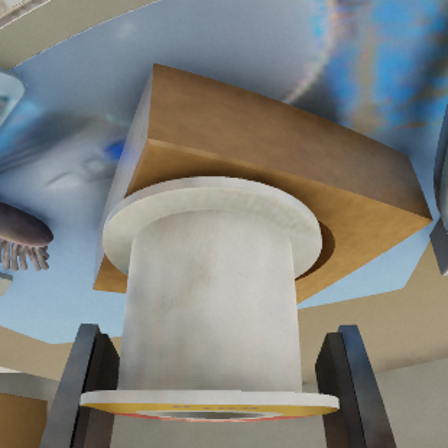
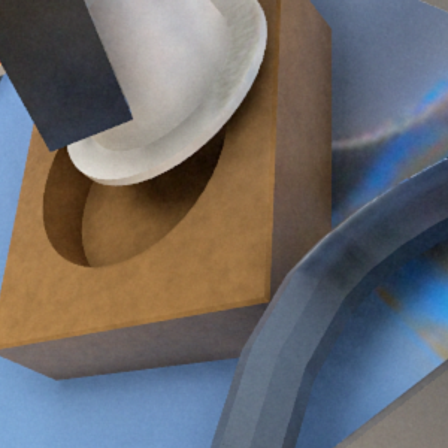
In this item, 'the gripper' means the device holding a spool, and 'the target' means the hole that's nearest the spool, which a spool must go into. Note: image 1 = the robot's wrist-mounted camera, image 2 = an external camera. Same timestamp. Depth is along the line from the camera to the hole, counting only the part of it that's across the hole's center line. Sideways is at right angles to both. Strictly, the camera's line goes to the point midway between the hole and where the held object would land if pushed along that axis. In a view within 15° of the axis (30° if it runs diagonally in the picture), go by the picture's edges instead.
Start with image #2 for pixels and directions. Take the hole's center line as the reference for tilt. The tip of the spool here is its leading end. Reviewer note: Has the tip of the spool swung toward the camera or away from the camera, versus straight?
The tip has swung 3° toward the camera.
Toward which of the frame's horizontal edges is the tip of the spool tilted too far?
Toward the bottom edge
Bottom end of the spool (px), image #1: [211, 246]
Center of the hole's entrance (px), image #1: [242, 259]
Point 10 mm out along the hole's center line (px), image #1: [246, 294]
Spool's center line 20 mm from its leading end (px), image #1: [210, 329]
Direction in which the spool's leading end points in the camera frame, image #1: [0.01, -0.89, 0.46]
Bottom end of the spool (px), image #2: [161, 84]
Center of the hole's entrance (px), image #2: [126, 160]
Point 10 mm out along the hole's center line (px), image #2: [96, 136]
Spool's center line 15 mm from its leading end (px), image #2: [117, 39]
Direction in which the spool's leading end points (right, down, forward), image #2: [0.66, 0.45, 0.60]
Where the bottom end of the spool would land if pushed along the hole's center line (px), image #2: [170, 92]
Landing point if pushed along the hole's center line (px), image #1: [211, 233]
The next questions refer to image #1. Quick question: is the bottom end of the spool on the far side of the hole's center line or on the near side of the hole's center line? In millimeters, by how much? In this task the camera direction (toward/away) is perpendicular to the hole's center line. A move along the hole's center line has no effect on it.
15.4 mm to the near side
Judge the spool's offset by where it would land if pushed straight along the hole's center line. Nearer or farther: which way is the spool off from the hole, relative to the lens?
Nearer
